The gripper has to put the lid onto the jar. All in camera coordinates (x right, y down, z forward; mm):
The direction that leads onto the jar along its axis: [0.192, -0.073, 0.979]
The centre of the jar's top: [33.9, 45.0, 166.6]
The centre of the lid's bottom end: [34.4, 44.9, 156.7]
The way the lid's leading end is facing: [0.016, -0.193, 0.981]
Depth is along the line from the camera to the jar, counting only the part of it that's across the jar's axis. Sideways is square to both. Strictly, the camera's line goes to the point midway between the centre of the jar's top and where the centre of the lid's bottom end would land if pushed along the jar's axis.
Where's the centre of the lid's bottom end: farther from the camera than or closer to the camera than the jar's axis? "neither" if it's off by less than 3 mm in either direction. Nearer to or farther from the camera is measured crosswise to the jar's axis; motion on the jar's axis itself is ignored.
neither

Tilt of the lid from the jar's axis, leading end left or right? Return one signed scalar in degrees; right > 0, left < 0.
-10

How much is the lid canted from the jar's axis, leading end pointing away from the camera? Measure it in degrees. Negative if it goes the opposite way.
-8
